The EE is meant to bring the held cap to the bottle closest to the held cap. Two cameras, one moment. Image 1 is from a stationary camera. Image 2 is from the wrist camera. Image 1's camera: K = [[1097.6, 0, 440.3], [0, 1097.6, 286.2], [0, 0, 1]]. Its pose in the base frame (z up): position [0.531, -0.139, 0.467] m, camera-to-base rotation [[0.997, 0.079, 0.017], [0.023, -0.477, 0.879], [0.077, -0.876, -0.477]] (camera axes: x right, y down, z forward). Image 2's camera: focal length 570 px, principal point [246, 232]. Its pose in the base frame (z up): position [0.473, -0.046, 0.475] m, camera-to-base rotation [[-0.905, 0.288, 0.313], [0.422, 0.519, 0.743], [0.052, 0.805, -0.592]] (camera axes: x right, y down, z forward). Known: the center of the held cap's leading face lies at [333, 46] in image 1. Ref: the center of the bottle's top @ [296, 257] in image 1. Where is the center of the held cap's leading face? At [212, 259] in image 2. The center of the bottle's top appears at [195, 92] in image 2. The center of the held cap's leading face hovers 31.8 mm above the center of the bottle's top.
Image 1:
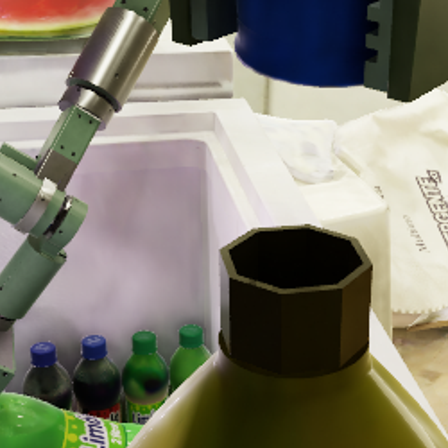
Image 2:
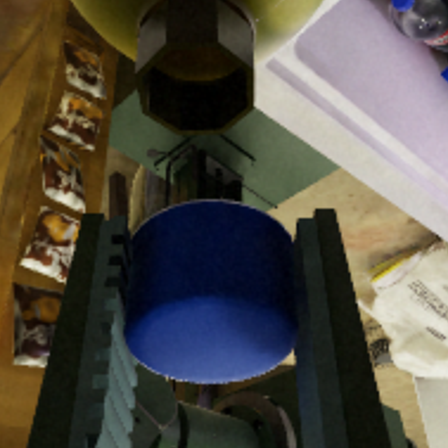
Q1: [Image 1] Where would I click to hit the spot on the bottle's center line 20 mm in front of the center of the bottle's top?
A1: [298, 142]

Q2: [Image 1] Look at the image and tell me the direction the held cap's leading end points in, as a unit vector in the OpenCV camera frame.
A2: [-0.04, 0.82, 0.57]

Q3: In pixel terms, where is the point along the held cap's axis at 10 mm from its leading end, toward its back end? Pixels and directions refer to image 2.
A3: [212, 303]

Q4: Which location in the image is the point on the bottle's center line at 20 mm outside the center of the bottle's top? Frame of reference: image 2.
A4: [195, 165]

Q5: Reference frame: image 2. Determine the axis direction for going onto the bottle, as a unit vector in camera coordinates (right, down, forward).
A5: [-0.05, -0.80, 0.59]

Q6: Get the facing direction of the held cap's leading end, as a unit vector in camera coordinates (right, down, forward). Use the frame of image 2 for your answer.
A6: [-0.04, -0.73, 0.68]

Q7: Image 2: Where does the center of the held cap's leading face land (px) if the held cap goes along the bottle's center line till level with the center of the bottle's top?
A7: [209, 139]

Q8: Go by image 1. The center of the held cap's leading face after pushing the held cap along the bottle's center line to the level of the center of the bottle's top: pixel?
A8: [328, 225]

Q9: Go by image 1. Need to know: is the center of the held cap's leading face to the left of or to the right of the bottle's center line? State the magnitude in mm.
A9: 5.2 mm right

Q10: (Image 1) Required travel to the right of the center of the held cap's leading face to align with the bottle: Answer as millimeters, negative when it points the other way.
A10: -5.2

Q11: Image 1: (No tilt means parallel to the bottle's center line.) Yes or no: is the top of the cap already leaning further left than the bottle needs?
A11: yes

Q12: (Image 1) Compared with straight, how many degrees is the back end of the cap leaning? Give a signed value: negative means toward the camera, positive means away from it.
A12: -6°

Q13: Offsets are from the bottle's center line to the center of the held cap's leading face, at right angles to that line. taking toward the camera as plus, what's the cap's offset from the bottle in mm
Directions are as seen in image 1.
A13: -12.5 mm

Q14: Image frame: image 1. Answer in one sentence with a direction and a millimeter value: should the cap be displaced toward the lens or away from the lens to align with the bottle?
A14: It should be displaced 12.5 mm toward the lens.

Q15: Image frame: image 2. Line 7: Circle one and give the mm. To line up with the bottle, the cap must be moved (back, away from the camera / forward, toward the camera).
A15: Forward, toward the camera, 13.2 mm

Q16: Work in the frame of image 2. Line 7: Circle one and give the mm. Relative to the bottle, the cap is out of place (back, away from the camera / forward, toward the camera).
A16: Back, away from the camera, 13.2 mm
